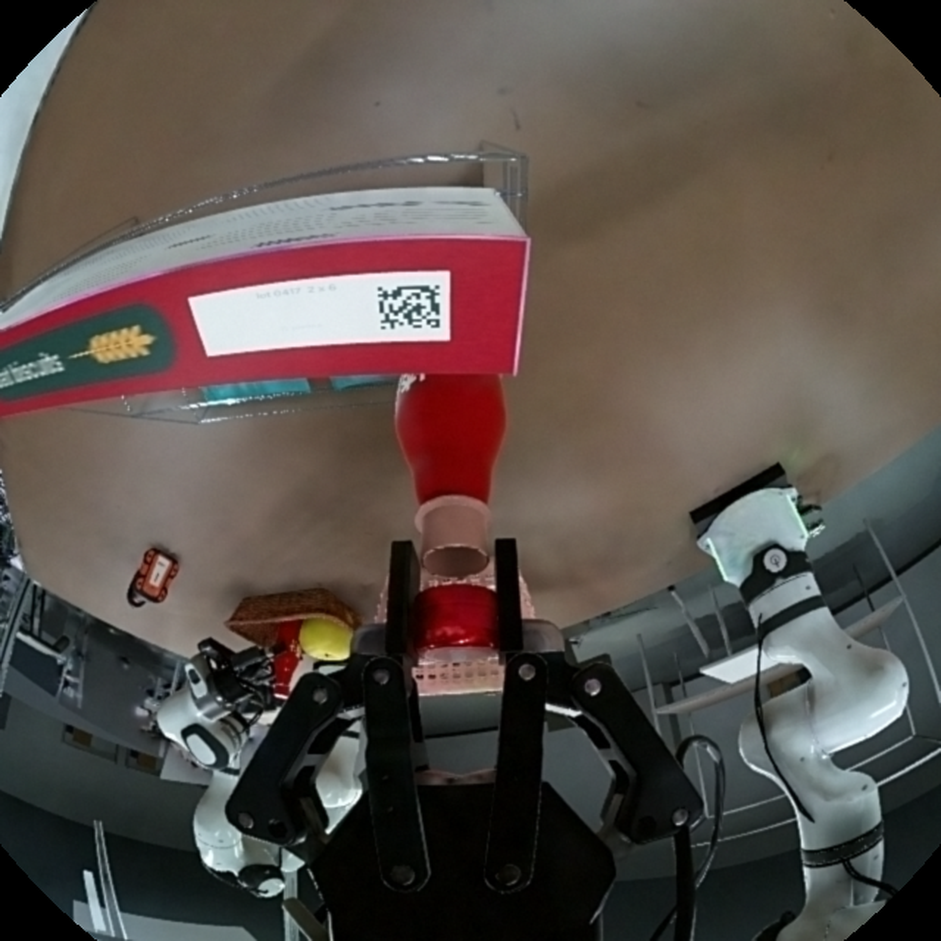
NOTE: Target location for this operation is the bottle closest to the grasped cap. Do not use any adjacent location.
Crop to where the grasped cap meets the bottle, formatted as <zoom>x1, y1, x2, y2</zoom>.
<zoom>360, 510, 550, 700</zoom>
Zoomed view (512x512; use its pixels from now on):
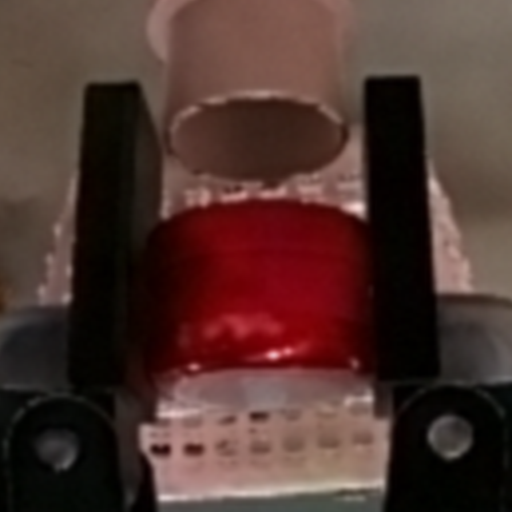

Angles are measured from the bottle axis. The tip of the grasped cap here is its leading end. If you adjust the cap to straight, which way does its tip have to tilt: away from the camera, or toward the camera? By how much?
Away from the camera, 4 degrees

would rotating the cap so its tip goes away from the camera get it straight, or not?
yes

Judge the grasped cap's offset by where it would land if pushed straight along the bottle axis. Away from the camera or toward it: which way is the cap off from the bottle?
away

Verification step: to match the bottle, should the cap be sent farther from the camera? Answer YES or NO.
NO

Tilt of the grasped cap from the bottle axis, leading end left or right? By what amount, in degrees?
0°

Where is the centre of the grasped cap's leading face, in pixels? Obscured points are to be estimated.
(260, 241)

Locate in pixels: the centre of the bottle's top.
(256, 143)

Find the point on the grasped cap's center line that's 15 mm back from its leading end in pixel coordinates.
(264, 358)

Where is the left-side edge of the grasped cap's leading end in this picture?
(145, 243)

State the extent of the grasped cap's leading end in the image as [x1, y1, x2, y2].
[144, 197, 374, 278]

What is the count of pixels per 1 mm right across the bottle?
7.9

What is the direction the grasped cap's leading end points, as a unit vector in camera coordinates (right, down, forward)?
[-0.05, -0.78, 0.62]

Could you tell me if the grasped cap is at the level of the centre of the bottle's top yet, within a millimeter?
No

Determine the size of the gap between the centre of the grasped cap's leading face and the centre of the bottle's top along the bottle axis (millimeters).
12.8 mm

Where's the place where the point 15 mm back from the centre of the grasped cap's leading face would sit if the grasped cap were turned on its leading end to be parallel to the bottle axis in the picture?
(263, 355)

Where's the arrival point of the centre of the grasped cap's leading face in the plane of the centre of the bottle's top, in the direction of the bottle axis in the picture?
(257, 151)
